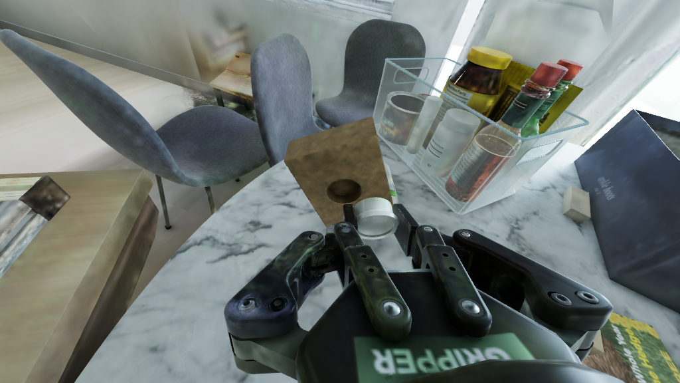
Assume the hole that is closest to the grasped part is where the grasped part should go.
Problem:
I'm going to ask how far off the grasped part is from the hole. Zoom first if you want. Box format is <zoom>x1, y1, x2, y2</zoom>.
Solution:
<zoom>300, 90, 440, 230</zoom>
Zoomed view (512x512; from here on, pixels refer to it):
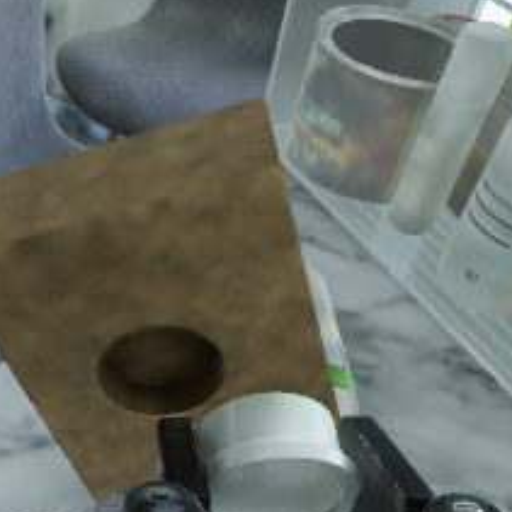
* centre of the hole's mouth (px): [160, 372]
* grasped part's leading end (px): [263, 434]
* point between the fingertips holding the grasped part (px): [261, 456]
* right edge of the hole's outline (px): [224, 367]
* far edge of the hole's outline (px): [166, 414]
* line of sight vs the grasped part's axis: 56°
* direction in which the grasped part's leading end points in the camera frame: [-0.03, -0.77, 0.64]
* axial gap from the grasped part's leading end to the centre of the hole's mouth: 27.7 mm
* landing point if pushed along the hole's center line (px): [250, 341]
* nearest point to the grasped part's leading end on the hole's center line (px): [163, 465]

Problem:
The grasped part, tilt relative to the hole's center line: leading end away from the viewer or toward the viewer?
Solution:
toward

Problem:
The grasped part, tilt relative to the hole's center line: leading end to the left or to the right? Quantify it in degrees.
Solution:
left, 1°

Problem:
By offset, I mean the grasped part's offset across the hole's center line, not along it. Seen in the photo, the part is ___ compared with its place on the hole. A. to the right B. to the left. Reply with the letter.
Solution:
A

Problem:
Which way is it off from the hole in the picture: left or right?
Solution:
Right

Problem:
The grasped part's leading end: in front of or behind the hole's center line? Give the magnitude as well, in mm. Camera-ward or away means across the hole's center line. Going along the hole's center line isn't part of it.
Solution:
in front, 7.7 mm
